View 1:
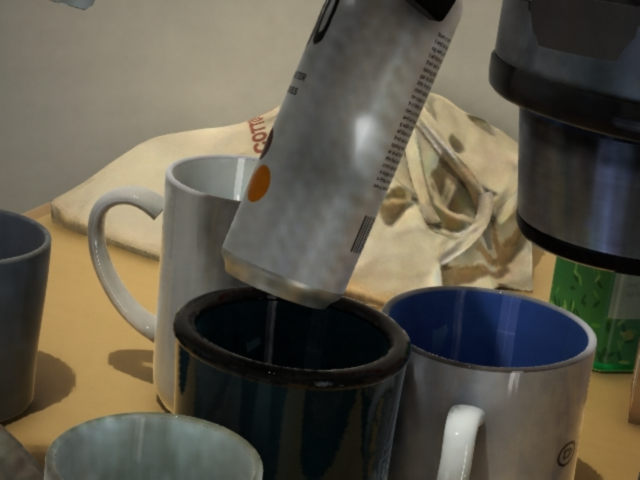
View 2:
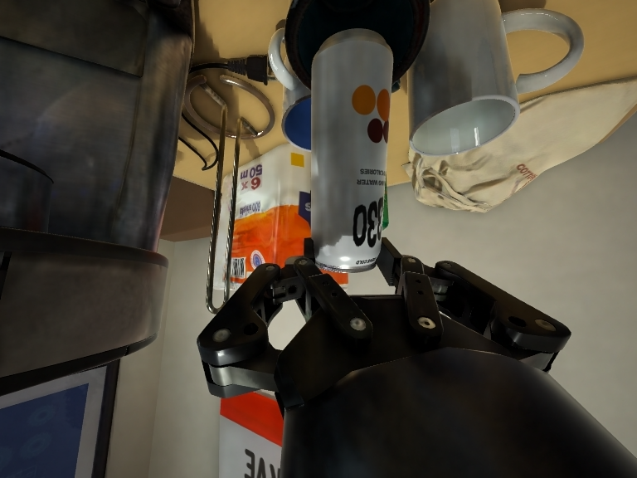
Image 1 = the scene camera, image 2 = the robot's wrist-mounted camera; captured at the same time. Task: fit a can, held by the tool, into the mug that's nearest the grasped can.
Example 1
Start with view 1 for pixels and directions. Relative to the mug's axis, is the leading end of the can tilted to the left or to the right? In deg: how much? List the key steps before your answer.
Leading end at (275, 288)
50 mm back along its center line: (318, 178)
If it were straight, that would be at (288, 174)
The difference has a component of 31.0 px to the right
At about 2.42 px/mm, that's 31.0 / 2.42 = 12.8 mm
Its rear end leans asin(12.8 / 50) = 15° that way, so its leading end points to the left
Answer: left, 15 deg
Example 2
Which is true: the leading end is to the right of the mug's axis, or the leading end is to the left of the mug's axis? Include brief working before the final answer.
Leading end at (275, 288), mug at (292, 328)
Gap along the axis ≈ 21.4 mm
Pushed straight in, it lands at (269, 336)
Its miss has a component of 21.5 px to the left
Scale that way ≈ 2.34 px/mm
Offset = 21.5 / 2.34 = 9.2 mm
Answer: left
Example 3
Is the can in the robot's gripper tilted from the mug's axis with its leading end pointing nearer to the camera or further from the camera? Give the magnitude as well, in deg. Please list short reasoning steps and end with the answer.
If it were straight, the can would be seen about 70° from end-on
It's seen about 83° from end-on
Its rear end leans 83 - 70 = 13° further from the camera, so its leading end points nearer to the camera
Answer: nearer, 13 deg
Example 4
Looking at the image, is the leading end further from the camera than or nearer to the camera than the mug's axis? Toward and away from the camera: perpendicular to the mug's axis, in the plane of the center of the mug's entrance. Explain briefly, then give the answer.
View 1: leading end at (275, 288), mug at (292, 328)
View 2: leading end at (351, 53), mug at (353, 49)
Let g be the gap along the axis, d the offset away from view 1's camera, and s the offset to the right in view 1
s ≈ -9.2 mm
In view 1 it looks 15.4 mm out along the axis: 0.93 g + 0.37 d = 15.4
In view 2 it looks -0.9 mm across the axis (right is positive): 0.65 d - 0.76 s = -0.9
Solving: g = 21.4 mm, d = -12.1 mm
Answer: nearer
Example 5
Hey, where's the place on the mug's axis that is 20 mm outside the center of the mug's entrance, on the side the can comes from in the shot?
(297, 284)
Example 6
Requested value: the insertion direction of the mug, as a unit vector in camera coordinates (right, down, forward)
[-0.12, 0.94, 0.31]
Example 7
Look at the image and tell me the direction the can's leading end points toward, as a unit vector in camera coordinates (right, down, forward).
[-0.37, 0.93, 0.08]
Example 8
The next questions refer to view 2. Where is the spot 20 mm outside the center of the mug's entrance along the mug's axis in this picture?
(353, 71)
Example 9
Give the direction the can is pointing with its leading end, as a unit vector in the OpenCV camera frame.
[0.00, -0.98, -0.17]
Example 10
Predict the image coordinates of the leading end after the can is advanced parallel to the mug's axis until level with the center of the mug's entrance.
(351, 27)
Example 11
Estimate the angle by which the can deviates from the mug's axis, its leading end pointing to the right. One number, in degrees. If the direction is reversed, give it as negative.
+3
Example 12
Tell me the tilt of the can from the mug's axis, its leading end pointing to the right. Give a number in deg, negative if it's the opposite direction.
+3
